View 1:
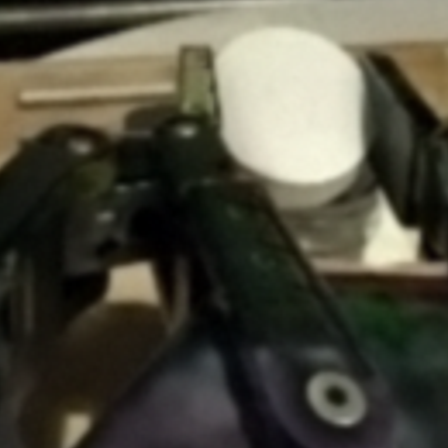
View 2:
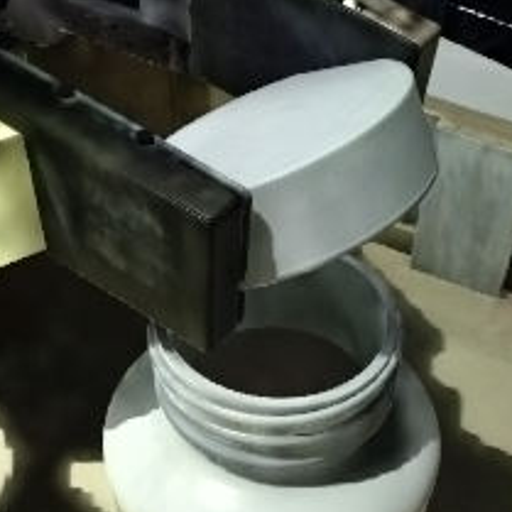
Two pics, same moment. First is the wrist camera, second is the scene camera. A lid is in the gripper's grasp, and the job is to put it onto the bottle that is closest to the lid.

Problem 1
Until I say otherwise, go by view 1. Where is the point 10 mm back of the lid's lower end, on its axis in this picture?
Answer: [288, 101]
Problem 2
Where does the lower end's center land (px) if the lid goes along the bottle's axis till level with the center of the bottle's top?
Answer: [279, 162]
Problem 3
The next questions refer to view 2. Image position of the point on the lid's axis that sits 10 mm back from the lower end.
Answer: [268, 139]
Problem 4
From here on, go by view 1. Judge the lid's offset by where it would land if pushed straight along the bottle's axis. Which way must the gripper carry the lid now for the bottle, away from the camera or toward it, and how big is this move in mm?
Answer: Away from the camera, 4.8 mm.
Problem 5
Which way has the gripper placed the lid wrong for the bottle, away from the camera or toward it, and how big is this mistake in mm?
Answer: Toward the camera, 4.8 mm.
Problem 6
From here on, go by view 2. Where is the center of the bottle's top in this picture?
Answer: [279, 315]
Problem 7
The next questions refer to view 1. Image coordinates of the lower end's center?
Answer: [282, 123]
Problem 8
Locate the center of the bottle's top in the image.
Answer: [309, 155]
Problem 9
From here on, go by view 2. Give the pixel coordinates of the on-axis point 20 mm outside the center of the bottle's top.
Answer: [282, 193]
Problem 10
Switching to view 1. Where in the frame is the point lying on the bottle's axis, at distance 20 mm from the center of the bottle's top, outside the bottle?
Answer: [316, 84]
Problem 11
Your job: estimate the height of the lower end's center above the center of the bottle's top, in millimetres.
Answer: 11.2 mm
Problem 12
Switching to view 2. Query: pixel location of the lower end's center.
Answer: [296, 211]
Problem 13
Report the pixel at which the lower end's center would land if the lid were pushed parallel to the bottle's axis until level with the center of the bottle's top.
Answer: [294, 275]
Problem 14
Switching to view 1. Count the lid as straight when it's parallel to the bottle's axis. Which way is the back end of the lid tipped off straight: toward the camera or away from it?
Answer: The back end is tipped toward the camera.
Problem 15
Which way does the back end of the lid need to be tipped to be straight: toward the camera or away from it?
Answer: The back end needs to be tipped away from the camera.
